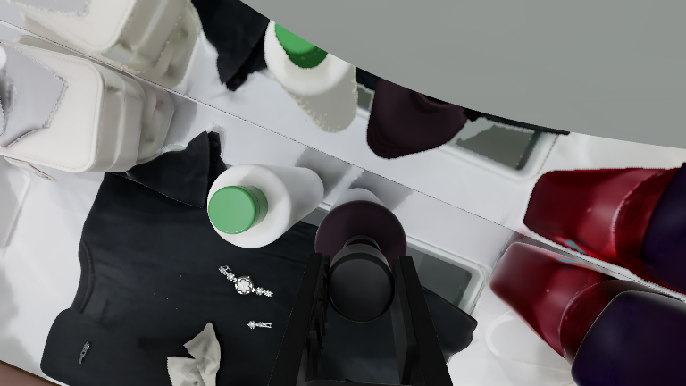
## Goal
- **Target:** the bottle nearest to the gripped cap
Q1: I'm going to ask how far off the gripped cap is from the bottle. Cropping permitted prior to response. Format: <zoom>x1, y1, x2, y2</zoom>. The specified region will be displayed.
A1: <zoom>300, 210, 410, 320</zoom>
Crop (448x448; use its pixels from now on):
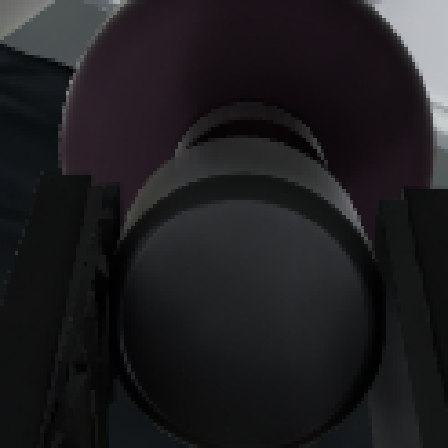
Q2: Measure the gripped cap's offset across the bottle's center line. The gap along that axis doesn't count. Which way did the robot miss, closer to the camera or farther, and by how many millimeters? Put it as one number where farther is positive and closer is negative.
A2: +1.5 mm
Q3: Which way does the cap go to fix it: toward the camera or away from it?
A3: Toward the camera, 1.5 mm.
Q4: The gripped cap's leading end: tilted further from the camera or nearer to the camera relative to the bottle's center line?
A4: further
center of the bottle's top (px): (250, 201)
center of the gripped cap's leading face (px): (242, 257)
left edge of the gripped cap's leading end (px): (120, 262)
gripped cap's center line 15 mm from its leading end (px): (243, 297)
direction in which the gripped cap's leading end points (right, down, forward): [0.05, -0.02, 1.00]
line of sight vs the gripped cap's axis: 18.2°
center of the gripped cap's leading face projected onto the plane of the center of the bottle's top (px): (240, 211)
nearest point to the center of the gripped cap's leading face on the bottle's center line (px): (253, 246)
